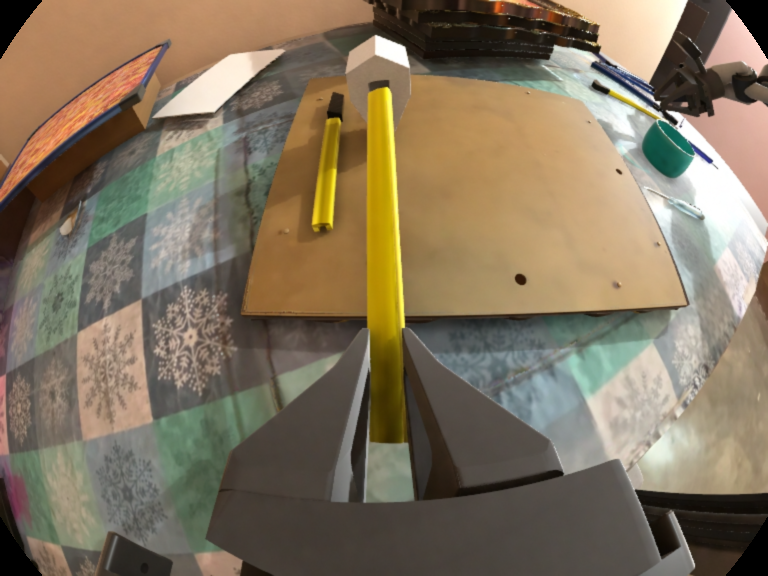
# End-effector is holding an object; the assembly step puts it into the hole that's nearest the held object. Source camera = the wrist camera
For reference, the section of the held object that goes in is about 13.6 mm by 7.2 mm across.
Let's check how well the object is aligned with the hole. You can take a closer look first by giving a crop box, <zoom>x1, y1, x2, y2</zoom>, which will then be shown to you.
<zoom>320, 40, 430, 150</zoom>
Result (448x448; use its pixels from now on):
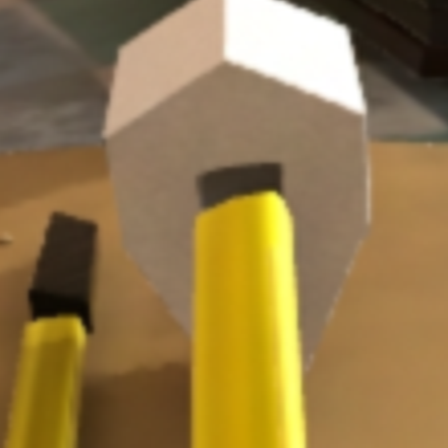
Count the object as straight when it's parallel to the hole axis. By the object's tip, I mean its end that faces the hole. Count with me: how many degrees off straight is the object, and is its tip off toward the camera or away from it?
9 degrees, toward the camera.
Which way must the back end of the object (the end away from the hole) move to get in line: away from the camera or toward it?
Toward it
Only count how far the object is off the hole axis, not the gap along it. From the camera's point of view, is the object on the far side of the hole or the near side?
The near side
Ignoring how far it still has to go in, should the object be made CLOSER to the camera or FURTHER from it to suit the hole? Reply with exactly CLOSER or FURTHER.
FURTHER
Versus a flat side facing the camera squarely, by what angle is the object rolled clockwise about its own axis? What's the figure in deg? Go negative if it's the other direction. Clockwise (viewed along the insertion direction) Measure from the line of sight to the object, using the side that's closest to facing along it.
-21
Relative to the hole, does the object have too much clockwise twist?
No.
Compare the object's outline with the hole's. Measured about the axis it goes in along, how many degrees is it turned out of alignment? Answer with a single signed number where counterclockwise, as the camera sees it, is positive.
+17 degrees
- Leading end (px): [241, 215]
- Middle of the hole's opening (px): [241, 185]
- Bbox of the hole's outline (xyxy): [196, 162, 283, 208]
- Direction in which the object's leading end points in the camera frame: [-0.02, -0.96, 0.28]
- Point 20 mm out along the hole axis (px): [242, 241]
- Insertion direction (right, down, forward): [-0.02, -0.90, 0.43]
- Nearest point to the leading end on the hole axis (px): [242, 262]
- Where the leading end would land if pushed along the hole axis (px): [239, 142]
